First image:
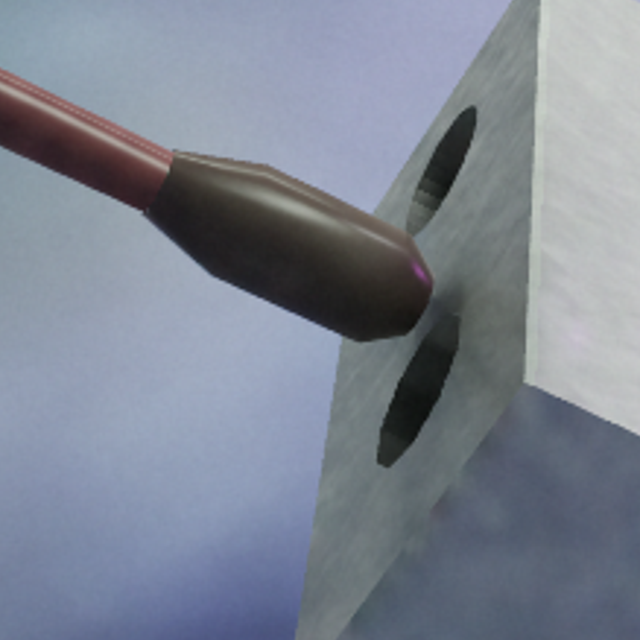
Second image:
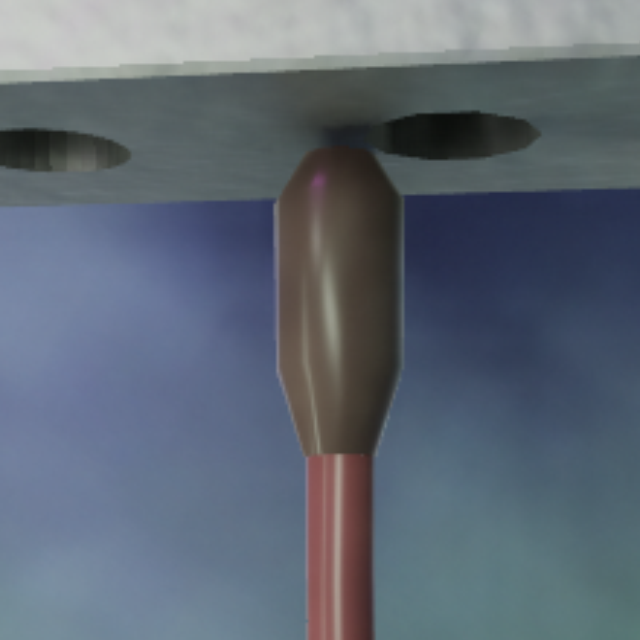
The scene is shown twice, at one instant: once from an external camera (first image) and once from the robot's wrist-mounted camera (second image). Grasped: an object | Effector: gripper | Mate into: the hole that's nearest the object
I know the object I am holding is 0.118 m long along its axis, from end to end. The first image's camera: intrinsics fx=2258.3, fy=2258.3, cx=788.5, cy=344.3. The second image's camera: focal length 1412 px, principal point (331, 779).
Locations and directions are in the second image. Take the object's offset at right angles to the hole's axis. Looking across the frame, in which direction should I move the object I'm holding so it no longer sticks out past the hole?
To the right.
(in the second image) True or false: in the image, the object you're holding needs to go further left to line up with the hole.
False
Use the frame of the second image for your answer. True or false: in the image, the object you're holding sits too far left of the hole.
True
